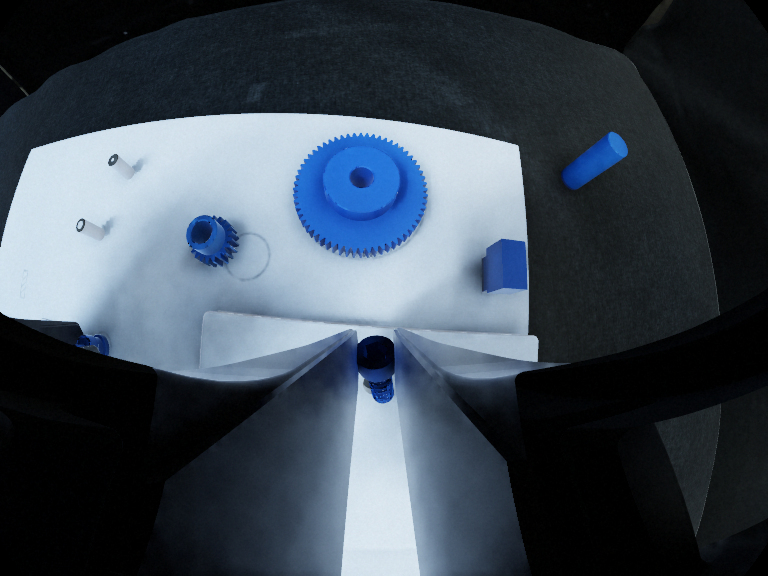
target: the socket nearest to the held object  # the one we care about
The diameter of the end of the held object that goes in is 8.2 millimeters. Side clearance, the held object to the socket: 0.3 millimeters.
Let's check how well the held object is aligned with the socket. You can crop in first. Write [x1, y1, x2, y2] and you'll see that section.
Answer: [320, 340, 470, 490]
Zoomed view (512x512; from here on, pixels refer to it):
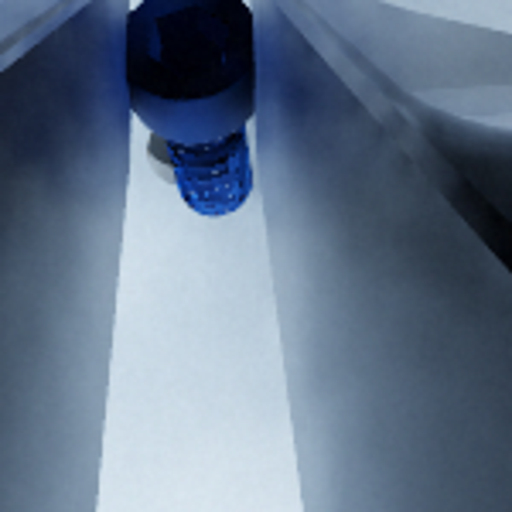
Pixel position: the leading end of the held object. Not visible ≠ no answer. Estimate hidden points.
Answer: (215, 183)
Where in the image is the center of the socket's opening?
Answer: (186, 149)
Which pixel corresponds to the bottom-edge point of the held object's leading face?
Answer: (212, 217)
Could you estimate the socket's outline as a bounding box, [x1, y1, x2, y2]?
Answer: [148, 112, 223, 185]
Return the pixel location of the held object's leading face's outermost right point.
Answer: (253, 179)
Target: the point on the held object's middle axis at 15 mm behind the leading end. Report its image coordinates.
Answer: (202, 114)
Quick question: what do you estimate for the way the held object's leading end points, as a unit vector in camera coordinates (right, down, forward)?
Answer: [0.08, 0.72, 0.69]
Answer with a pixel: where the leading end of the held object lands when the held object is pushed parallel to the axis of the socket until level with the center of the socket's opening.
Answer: (206, 168)
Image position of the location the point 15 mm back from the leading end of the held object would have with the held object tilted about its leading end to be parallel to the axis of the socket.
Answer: (232, 211)
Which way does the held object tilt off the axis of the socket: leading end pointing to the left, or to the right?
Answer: Right
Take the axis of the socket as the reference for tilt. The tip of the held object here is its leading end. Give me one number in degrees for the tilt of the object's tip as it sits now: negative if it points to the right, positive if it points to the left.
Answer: -10°
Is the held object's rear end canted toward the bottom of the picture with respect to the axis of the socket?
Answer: No
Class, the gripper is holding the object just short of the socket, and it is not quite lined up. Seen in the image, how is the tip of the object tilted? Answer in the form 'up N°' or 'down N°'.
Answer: down 37°
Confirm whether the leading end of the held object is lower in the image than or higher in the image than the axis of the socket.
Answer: Lower
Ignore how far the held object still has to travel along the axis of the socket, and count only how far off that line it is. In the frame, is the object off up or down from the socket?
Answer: down
